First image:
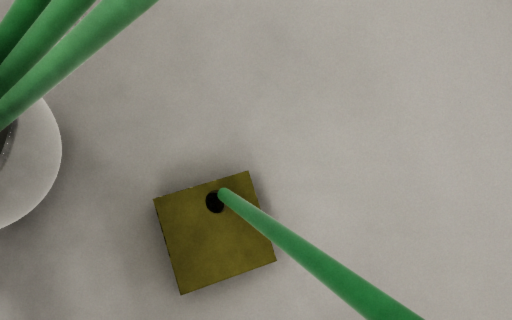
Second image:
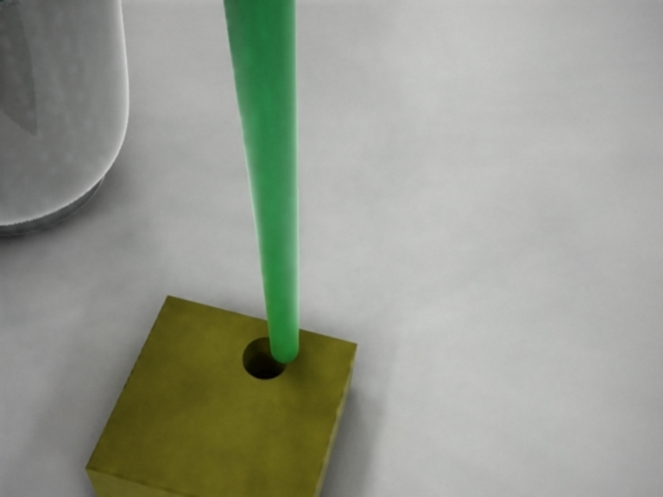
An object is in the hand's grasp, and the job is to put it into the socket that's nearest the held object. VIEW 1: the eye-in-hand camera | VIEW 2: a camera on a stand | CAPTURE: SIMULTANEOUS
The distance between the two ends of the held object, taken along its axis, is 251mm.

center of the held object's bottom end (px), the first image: (223, 194)
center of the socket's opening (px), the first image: (216, 201)
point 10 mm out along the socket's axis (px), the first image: (218, 200)
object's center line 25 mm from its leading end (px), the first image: (236, 203)
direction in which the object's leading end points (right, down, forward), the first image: [-0.33, -0.11, 0.94]
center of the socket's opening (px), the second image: (265, 357)
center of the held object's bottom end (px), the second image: (284, 348)
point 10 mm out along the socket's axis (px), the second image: (265, 338)
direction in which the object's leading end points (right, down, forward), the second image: [-0.04, 0.35, 0.94]
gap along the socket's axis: 3.2 mm
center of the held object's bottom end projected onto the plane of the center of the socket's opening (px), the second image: (284, 354)
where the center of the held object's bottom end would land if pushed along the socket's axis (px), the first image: (223, 194)

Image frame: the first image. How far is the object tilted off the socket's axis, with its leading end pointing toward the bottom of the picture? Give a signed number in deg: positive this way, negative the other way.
-15.2

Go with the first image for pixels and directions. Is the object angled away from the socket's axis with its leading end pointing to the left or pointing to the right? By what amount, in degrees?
8.2° left

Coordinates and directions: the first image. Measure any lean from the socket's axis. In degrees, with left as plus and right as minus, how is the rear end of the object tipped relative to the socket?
-8.2°

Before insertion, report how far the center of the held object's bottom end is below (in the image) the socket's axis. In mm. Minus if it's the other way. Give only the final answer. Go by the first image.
-3.8
